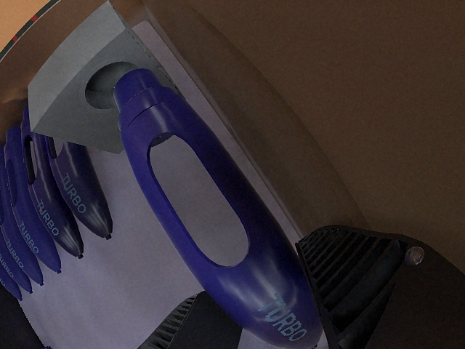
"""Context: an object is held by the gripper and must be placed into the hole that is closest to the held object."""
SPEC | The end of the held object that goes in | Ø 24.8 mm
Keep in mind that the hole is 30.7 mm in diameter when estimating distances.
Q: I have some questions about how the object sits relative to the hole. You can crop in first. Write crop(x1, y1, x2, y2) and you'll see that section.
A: crop(20, 30, 290, 300)
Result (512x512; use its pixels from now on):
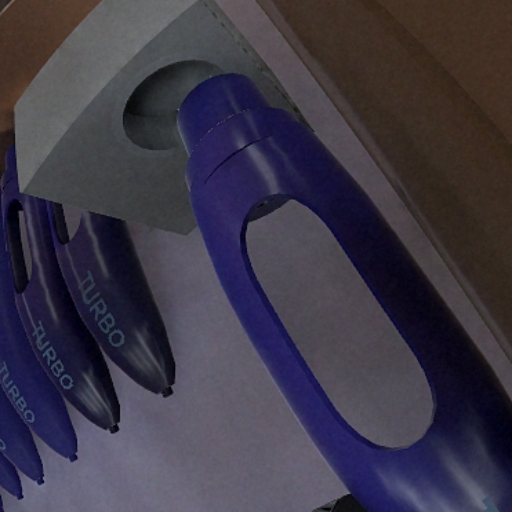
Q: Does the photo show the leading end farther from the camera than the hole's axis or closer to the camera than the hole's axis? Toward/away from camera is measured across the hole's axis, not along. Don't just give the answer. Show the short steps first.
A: Leading end at (217, 107), hole at (177, 108)
Gap along the axis ≈ 2.7 mm
Pushed straight in, it lands at (214, 101)
Its miss has a component of 11.7 px farther from the camera
Scale that way ≈ 2.46 px/mm
Offset = 11.7 / 2.46 = 4.8 mm
Answer: Farther
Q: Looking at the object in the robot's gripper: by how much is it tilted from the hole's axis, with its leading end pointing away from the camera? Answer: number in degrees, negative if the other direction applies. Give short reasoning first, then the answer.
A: Leading end at (217, 107)
50 mm back along its center line: (303, 255)
If it were straight, that would be at (303, 256)
The difference has a component of 1.4 px closer to the camera
At about 1.4 px/mm, that's 1.4 / 1.4 = 1.0 mm
Its rear end leans asin(1.0 / 50) = 1° that way, so its leading end points farther from the camera
Answer: 1
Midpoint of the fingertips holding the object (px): (466, 476)
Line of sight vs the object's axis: 46 deg
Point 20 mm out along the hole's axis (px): (201, 160)
